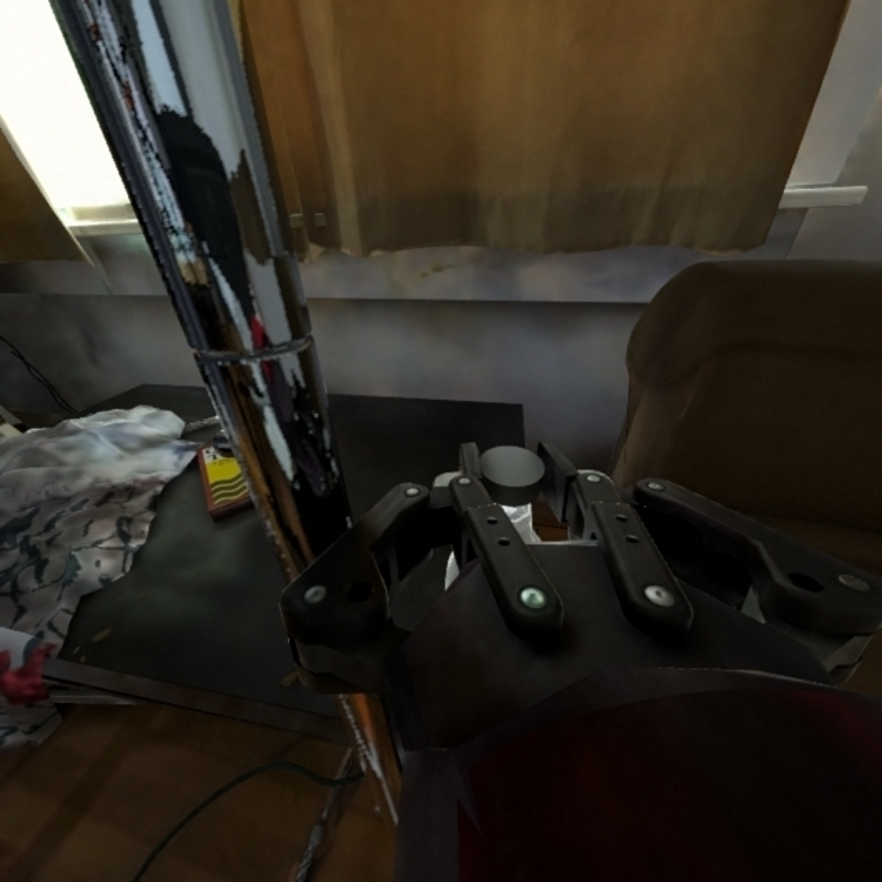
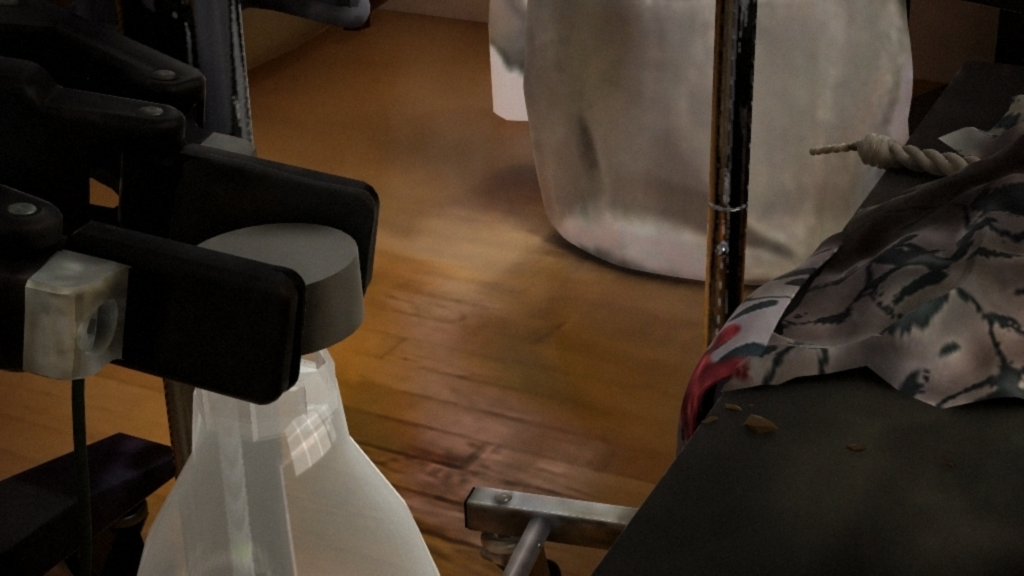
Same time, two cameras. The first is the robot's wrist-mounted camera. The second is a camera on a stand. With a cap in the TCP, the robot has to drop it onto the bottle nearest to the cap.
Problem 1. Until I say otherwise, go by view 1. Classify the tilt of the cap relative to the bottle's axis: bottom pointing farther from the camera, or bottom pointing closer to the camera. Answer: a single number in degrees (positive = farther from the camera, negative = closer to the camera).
2.1
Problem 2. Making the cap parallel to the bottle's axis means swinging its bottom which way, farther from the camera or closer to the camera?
closer
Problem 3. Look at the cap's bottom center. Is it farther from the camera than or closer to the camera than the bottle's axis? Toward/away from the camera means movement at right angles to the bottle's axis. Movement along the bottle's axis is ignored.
farther
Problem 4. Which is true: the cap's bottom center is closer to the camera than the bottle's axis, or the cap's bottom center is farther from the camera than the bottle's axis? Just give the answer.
farther
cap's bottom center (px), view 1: (508, 484)
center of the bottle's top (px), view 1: (506, 504)
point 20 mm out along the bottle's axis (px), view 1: (509, 470)
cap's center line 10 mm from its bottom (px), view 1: (510, 468)
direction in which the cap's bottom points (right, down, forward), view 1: [0.02, 0.82, 0.56]
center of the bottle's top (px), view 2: (263, 362)
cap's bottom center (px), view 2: (277, 321)
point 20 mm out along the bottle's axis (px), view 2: (252, 256)
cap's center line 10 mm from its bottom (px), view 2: (270, 267)
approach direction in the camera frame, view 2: [0.02, 0.91, 0.42]
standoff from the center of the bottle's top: 9 mm
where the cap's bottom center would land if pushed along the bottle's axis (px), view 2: (281, 367)
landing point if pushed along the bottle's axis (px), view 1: (507, 498)
